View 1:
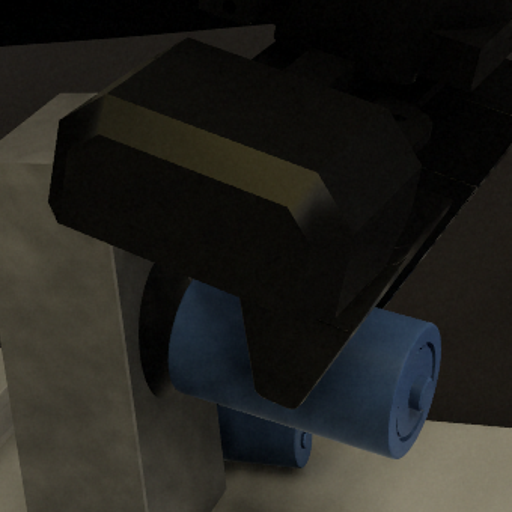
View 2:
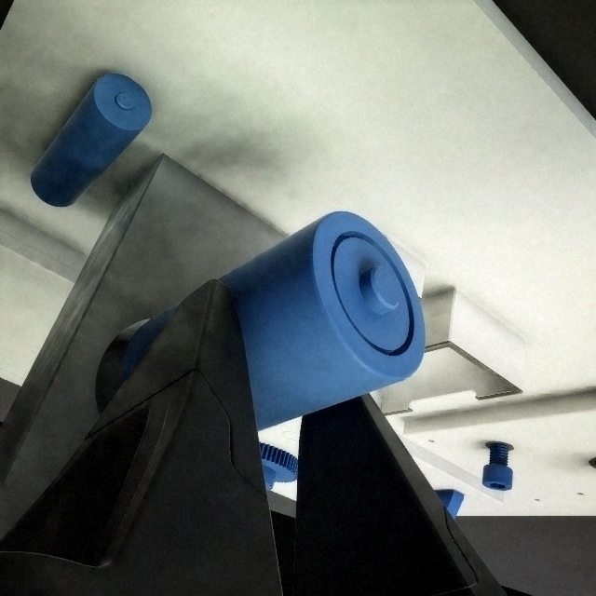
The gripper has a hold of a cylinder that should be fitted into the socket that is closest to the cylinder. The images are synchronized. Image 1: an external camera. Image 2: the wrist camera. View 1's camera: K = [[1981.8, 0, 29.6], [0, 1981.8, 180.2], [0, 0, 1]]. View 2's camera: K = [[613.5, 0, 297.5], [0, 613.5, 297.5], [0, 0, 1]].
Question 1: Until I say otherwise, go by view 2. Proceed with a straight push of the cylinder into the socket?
Not yet. Tilt the cylinder's tail end 3.0° toward the bottom of the picture and 12.2° toward the viewer, pivoting on its leading end. Then guide it straight in.
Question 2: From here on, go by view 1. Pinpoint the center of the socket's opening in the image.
[167, 325]
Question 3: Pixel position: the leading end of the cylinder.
[196, 327]
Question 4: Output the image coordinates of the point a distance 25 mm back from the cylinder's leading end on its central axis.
[287, 354]
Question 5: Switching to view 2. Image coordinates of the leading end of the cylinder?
[181, 382]
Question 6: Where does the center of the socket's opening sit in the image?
[168, 389]
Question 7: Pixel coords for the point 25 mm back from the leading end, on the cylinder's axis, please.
[252, 349]
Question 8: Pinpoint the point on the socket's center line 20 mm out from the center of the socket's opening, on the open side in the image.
[208, 374]
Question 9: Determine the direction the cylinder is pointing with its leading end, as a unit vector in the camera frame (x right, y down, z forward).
[-0.72, 0.37, 0.59]
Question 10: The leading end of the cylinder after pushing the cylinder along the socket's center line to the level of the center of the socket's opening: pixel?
[167, 388]
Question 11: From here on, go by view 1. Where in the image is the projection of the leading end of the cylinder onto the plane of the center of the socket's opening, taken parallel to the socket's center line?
[167, 325]
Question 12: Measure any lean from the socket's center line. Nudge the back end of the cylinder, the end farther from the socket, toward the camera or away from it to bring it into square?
Away from it
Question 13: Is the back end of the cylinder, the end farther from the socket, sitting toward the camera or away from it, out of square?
Toward the camera
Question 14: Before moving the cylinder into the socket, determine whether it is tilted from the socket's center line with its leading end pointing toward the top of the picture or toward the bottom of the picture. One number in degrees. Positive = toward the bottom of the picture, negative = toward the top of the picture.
-12.4
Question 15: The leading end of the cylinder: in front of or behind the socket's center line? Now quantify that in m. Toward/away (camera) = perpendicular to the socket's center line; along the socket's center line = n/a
0.000 m
